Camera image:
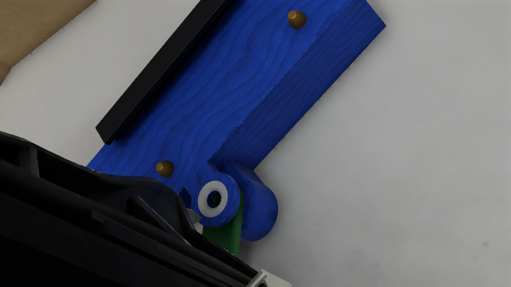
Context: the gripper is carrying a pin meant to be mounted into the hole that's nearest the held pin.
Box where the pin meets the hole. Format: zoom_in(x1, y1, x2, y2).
zoom_in(150, 160, 270, 280)
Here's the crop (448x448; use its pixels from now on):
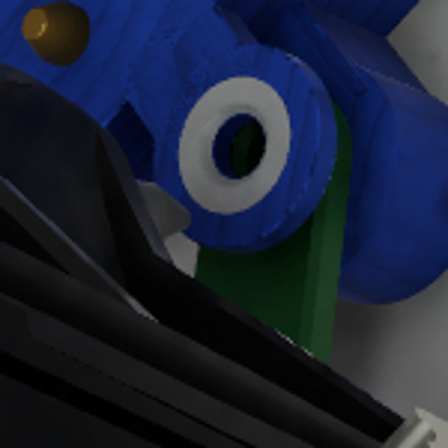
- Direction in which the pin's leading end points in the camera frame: [0.51, 0.19, 0.84]

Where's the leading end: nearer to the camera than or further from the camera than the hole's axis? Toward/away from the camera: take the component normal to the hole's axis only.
Nearer

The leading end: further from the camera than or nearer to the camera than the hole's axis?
Nearer

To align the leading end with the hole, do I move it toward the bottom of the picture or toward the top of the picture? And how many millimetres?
10 mm up

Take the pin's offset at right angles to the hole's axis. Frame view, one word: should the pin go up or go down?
up

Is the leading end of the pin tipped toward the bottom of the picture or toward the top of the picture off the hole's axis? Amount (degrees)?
5° up
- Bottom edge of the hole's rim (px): (222, 180)
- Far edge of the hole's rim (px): (205, 136)
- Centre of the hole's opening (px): (233, 144)
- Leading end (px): (182, 219)
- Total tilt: 6°
